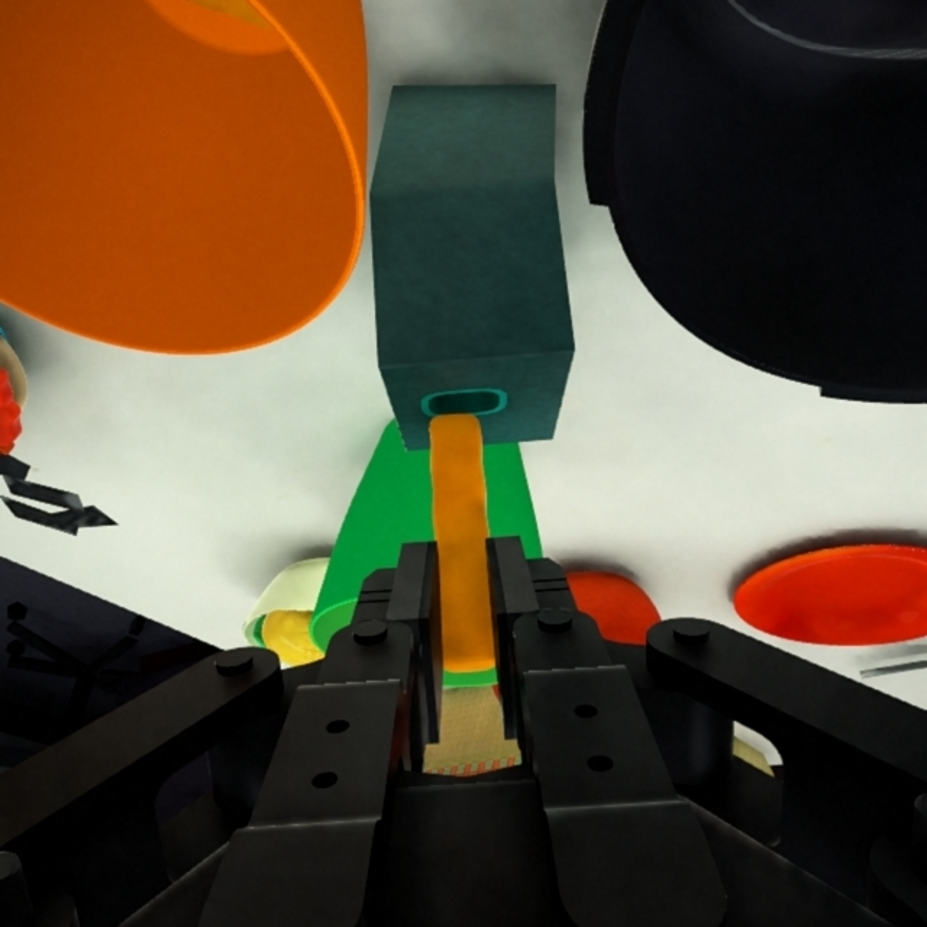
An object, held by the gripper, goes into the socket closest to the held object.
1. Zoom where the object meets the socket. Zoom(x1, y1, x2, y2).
zoom(270, 280, 600, 610)
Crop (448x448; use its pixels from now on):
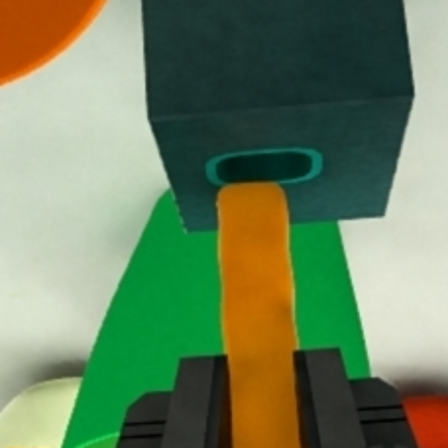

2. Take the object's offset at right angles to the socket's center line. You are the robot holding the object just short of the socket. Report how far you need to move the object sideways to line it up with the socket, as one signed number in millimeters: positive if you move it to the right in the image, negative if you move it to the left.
+2.5 mm

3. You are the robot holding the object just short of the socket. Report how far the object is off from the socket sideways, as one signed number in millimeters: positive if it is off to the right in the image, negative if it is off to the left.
-2.5 mm

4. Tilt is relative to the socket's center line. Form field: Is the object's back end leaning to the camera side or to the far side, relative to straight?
The back end leans 13° to the camera side.

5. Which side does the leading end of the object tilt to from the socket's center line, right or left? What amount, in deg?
1 deg right

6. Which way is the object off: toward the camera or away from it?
Away from the camera, 4.8 mm.

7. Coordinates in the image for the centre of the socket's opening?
(264, 168)

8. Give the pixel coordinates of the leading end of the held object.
(250, 193)

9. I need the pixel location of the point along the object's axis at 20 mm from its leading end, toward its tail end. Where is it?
(257, 302)

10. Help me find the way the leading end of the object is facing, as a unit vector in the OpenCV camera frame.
[-0.06, -0.88, 0.48]

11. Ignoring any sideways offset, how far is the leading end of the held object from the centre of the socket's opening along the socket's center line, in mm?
2.5 mm

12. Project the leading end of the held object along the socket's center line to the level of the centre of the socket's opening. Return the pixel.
(249, 179)

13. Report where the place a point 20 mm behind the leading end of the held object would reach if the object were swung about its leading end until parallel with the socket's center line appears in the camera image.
(259, 311)
